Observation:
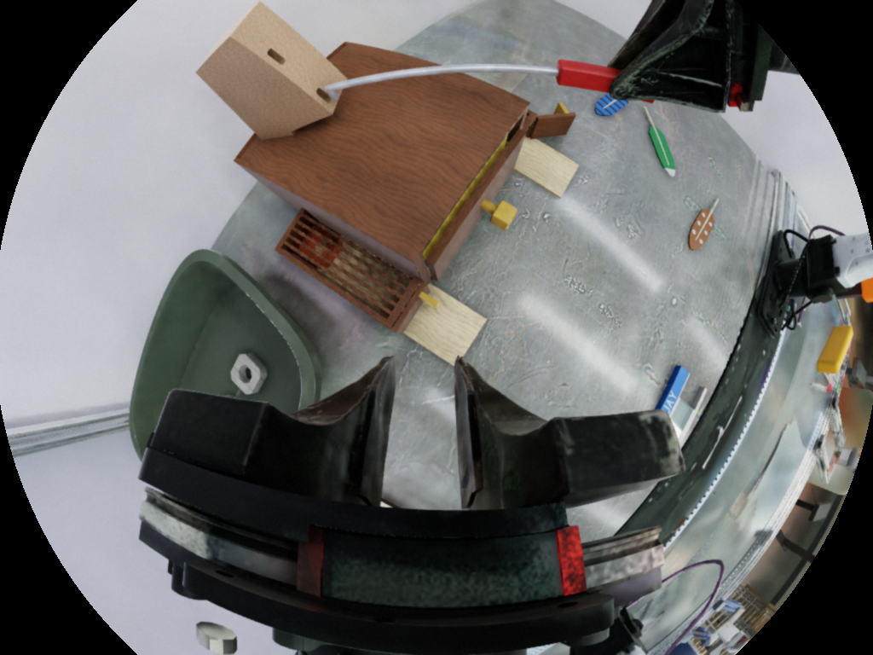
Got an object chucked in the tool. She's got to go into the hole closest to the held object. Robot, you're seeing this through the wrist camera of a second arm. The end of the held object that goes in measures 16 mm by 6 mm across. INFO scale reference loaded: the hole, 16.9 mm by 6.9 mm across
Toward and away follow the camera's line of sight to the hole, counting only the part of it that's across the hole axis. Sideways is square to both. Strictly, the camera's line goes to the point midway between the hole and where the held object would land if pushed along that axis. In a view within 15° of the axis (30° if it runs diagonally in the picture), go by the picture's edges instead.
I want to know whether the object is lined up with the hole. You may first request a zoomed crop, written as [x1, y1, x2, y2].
[280, 50, 390, 160]
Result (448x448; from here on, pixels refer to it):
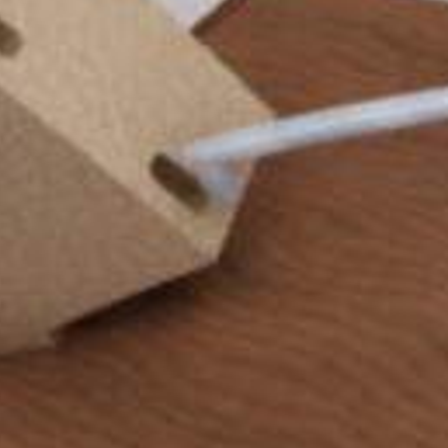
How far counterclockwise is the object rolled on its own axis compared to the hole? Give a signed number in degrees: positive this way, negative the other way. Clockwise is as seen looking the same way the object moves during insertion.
-5
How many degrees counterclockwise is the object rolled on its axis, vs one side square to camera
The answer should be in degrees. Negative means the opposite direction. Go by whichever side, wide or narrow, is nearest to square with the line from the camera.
+35
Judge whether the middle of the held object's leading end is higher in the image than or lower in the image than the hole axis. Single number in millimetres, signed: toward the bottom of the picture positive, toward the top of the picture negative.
-0.1
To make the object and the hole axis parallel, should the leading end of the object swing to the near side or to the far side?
far side
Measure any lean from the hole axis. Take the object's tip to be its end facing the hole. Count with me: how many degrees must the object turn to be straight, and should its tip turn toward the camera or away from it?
11 degrees, away from the camera.
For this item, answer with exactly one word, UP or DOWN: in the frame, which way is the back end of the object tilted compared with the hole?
DOWN
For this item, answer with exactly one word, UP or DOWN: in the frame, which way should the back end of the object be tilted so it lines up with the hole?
UP
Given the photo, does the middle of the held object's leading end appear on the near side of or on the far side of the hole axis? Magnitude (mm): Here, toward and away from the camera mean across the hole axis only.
near side, 0.1 mm
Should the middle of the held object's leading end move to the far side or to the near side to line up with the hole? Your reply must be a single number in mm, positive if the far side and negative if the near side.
+0.1
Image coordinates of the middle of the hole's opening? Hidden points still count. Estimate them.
(180,184)
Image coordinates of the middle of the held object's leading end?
(199,175)
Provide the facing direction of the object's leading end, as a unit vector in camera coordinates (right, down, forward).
[-0.98, -0.06, 0.17]
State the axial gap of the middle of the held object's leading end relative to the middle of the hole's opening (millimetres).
5.4 mm
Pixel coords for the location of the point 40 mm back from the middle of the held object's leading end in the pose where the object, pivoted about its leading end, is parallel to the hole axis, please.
(367,111)
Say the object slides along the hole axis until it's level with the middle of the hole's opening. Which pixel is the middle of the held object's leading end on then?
(179,184)
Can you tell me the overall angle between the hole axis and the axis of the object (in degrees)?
14°
